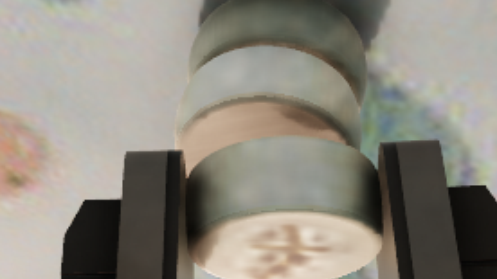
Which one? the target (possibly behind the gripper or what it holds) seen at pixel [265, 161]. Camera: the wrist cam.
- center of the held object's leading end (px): (281, 177)
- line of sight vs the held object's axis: 63 deg
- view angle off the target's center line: 47 deg
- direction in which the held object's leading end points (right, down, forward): [-0.02, -0.88, 0.47]
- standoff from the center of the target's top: 7 mm
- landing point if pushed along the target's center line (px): (284, 136)
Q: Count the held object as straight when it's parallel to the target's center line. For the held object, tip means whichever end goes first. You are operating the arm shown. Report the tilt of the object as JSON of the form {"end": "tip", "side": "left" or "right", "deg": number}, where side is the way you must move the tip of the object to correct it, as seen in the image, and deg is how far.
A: {"end": "tip", "side": "right", "deg": 7}
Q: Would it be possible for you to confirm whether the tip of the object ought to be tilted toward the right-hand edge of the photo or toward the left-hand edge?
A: It ought to be tilted toward the right-hand edge.
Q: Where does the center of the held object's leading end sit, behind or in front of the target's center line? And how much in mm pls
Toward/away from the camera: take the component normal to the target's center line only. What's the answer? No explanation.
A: in front, 5 mm
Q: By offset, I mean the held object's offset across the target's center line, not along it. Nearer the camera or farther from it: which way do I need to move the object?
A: Farther from it.
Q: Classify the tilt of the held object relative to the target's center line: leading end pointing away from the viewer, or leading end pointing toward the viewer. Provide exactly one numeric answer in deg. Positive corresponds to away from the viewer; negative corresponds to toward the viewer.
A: -16
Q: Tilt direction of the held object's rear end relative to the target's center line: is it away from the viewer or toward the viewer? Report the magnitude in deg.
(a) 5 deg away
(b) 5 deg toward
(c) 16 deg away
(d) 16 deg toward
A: c
